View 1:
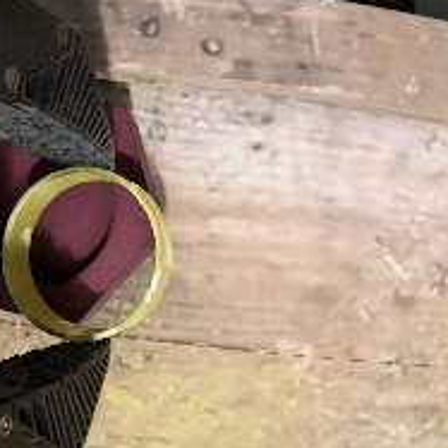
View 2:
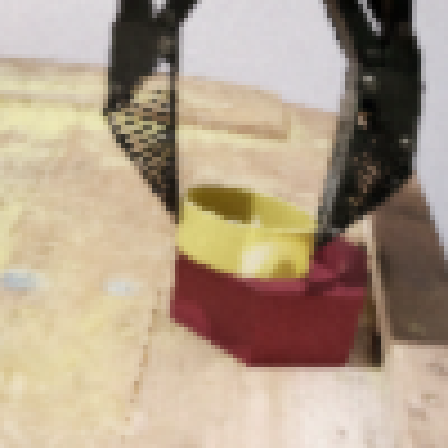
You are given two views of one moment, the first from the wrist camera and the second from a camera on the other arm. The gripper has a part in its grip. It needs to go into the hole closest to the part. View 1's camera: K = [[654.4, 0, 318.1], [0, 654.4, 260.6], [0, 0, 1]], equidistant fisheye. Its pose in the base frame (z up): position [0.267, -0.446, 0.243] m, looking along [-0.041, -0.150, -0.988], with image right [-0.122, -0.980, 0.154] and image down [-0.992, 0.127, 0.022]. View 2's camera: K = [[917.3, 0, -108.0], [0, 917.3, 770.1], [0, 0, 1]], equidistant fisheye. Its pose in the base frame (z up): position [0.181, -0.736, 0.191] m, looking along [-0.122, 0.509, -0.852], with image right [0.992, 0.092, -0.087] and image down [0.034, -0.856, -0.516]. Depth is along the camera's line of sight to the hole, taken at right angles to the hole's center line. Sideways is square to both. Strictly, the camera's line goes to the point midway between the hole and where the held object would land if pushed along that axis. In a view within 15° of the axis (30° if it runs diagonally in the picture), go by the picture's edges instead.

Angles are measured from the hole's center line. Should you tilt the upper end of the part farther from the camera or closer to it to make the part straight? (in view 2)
closer

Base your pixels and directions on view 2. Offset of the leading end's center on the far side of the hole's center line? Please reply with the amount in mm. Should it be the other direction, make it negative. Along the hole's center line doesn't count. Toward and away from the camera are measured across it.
-24
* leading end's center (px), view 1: (96, 254)
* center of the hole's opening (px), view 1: (36, 202)
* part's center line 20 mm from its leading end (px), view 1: (79, 253)
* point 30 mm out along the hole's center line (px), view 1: (8, 195)
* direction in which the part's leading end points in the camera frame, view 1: [-0.08, 0.00, 1.00]
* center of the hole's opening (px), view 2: (278, 247)
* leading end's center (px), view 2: (242, 254)
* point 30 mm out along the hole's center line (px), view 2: (289, 182)
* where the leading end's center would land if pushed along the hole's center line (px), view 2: (240, 263)
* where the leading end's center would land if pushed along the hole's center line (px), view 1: (98, 254)

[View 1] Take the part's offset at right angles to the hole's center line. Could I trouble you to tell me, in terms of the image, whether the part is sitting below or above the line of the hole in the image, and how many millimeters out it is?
Below, 17 mm

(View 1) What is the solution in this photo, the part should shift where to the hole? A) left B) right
A

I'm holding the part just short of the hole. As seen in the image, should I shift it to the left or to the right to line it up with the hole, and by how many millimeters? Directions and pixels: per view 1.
To the left, 22 mm
